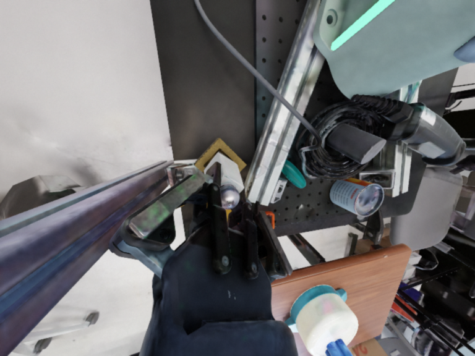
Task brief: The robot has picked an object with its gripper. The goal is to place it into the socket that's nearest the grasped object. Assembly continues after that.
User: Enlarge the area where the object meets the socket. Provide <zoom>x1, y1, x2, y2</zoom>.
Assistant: <zoom>170, 120, 270, 220</zoom>
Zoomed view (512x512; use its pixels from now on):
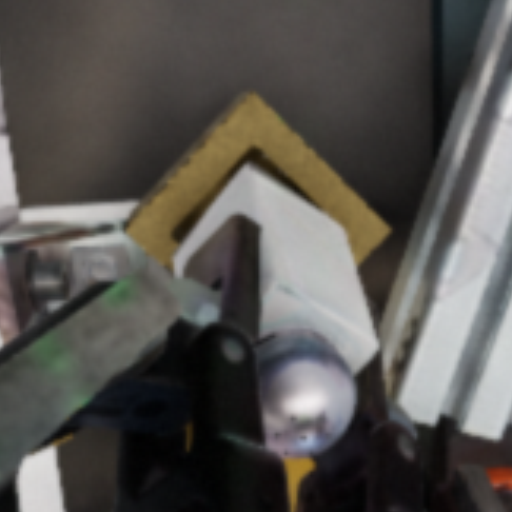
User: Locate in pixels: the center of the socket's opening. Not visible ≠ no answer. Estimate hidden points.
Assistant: x=257, y=231
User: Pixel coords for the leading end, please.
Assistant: x=259, y=241
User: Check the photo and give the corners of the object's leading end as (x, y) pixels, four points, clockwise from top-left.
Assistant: x=248, y=156, x=346, y=228, x=269, y=314, x=169, y=253
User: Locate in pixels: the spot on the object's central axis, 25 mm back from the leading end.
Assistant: x=269, y=287
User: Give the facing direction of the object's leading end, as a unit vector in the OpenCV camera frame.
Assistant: [-0.20, -0.52, 0.83]
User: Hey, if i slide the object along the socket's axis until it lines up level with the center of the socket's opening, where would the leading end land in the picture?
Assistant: x=256, y=235
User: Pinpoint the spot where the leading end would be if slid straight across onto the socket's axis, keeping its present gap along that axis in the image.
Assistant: x=260, y=237
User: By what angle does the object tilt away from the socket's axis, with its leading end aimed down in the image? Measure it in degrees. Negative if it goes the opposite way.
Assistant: -16
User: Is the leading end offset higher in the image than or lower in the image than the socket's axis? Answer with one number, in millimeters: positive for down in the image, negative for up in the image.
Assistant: +1.0
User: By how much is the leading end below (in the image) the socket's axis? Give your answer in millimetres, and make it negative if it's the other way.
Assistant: +1.0
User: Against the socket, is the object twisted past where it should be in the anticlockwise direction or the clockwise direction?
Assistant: anticlockwise
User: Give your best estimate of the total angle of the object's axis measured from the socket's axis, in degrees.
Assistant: 16
